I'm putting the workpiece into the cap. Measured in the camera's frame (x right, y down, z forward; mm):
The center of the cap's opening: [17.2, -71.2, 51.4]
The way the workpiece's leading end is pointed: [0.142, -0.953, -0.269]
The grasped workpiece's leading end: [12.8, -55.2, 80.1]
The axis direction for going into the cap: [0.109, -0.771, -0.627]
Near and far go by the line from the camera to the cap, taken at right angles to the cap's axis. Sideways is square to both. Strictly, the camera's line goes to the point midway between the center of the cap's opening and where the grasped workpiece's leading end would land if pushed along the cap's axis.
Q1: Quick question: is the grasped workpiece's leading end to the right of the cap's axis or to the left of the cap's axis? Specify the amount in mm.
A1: Left, 2.9 mm
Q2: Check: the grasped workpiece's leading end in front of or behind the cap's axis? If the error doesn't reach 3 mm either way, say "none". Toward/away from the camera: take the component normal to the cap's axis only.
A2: Behind
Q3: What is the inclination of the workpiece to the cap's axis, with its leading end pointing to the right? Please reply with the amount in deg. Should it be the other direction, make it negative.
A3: -1
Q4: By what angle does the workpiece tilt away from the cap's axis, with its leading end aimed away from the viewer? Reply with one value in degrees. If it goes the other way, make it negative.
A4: 23
